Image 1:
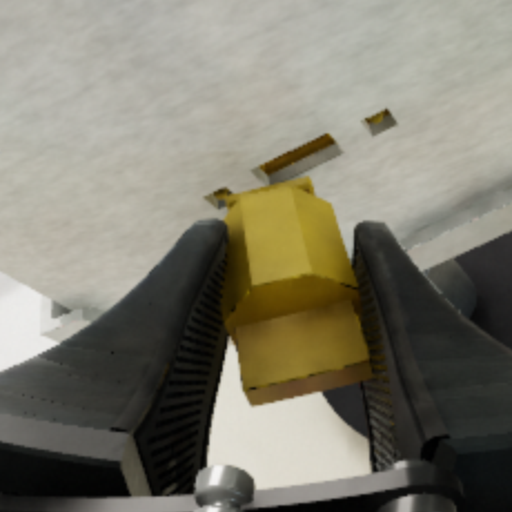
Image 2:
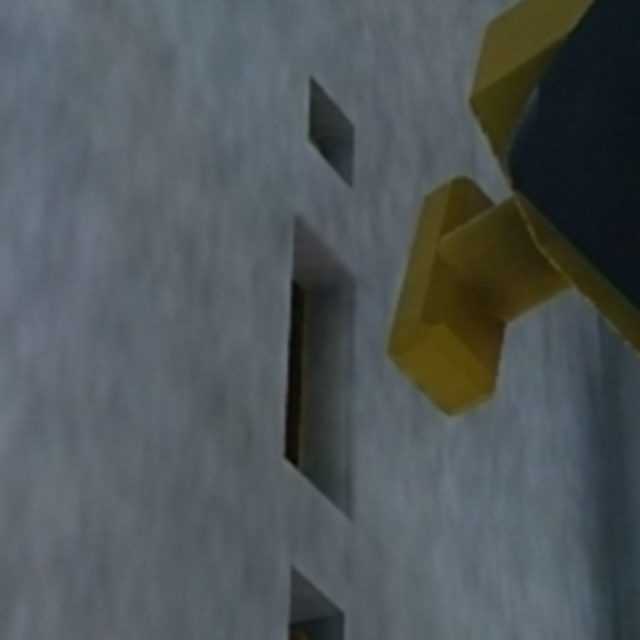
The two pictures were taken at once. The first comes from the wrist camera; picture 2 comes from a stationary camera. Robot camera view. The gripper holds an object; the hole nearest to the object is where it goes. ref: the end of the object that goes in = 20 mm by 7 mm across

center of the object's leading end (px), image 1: [270, 194]
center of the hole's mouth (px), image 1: [297, 162]
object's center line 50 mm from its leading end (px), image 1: [307, 373]
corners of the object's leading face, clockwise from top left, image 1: [224, 193], [309, 172], [314, 195], [231, 215]
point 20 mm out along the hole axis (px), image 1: [310, 228]
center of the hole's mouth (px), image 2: [324, 360]
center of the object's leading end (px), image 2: [430, 306]
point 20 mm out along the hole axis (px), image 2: [587, 286]
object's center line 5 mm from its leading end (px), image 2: [492, 270]
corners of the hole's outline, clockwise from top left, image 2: [299, 217], [356, 279], [352, 513], [289, 452]
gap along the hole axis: 12.7 mm
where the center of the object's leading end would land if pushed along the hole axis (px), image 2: [263, 355]
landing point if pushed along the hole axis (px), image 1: [263, 153]
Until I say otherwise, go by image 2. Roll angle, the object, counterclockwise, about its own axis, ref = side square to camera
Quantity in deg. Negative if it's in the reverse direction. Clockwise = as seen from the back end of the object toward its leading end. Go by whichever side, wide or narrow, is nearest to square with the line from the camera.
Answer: 23
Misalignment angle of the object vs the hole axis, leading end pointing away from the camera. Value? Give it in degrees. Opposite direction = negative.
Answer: 5
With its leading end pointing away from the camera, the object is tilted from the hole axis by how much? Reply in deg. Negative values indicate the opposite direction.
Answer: 5
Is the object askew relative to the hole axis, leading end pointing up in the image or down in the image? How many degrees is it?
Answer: down, 13 degrees
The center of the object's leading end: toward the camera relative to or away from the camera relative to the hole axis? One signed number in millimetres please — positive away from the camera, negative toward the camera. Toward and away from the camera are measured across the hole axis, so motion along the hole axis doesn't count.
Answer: -9.5
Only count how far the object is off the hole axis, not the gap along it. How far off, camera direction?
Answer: 9.5 mm too close to the camera.
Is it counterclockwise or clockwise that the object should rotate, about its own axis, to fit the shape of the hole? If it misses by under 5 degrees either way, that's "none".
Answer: counterclockwise
